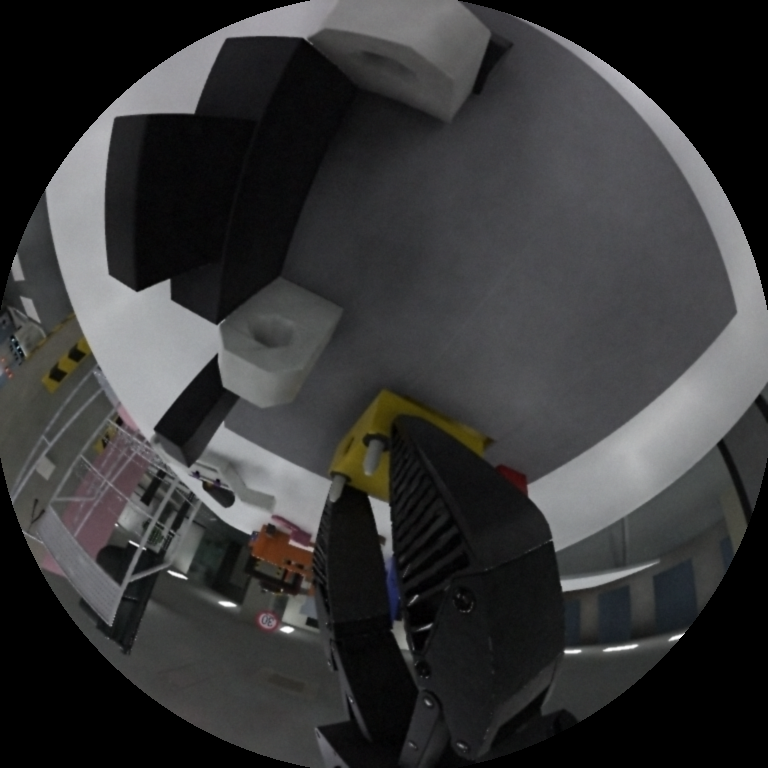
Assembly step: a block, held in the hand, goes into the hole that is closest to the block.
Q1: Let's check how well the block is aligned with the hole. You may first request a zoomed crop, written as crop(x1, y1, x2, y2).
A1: crop(240, 250, 540, 550)
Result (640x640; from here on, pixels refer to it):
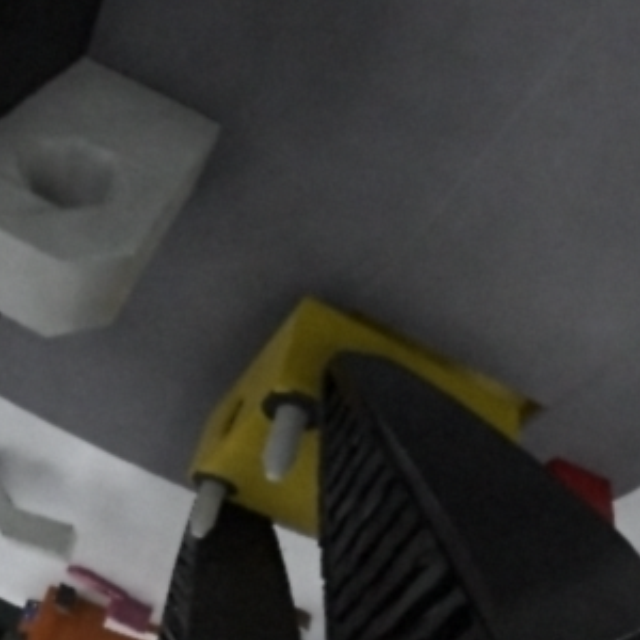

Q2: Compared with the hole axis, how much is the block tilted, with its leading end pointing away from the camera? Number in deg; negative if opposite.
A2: -1

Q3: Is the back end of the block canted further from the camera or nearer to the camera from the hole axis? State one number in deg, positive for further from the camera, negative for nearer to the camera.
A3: 1

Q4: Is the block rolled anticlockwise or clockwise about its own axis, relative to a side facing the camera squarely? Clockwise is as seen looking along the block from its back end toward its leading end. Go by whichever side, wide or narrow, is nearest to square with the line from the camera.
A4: Clockwise

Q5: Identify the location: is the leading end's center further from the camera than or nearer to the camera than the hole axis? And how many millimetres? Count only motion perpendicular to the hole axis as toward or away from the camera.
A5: 10 mm nearer

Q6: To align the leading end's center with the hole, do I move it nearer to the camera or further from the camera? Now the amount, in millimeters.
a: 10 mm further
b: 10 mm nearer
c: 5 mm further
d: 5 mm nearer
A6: a

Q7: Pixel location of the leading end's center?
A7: (354, 409)

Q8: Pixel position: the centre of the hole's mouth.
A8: (391, 420)

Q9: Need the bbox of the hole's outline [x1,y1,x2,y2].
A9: [251, 309, 548, 494]

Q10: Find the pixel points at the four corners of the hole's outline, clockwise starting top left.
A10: (352, 309), (548, 409), (416, 494), (251, 424)

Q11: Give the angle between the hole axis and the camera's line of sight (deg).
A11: 55

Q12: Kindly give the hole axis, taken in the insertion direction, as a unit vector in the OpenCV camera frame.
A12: [0.19, -0.66, 0.73]

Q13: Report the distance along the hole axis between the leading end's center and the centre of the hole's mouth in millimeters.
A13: 5 mm

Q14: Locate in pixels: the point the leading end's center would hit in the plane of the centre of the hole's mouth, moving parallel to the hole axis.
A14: (357, 389)

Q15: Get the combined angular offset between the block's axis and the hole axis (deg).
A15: 2
